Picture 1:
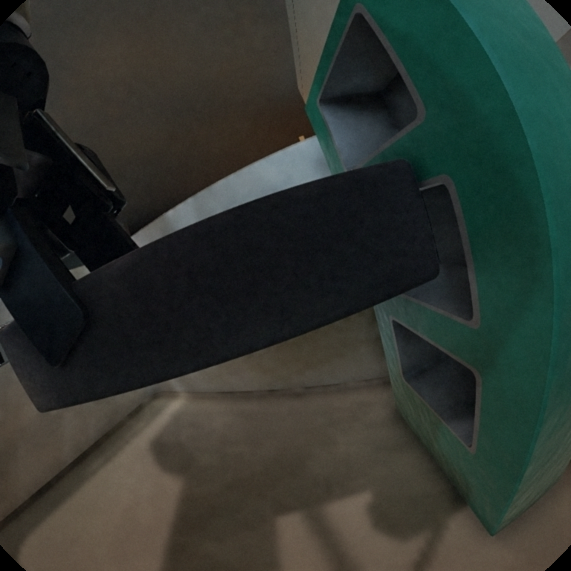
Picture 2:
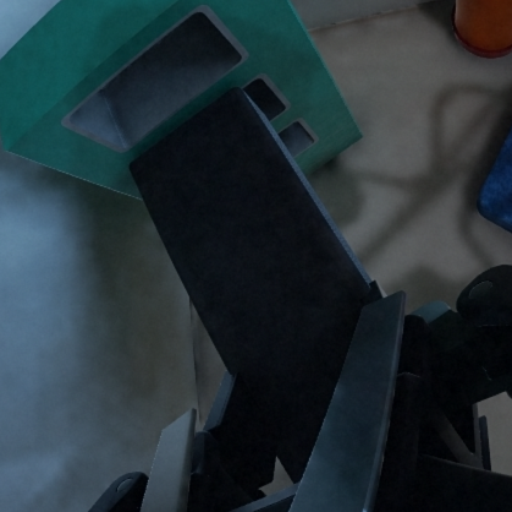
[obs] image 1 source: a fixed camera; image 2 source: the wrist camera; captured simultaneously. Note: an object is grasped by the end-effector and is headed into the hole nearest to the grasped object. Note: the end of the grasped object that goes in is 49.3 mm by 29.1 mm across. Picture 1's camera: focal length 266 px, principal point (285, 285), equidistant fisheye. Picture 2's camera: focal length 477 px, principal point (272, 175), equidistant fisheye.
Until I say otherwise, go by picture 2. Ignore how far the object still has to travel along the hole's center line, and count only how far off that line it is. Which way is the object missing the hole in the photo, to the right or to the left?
It's missing it to the left.

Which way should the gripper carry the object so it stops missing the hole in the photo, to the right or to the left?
It should carry it to the right.

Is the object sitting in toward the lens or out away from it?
in

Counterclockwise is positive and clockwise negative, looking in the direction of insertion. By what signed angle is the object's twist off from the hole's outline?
-2.3°

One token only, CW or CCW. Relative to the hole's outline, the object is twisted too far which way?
CW

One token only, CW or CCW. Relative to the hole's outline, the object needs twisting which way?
CCW
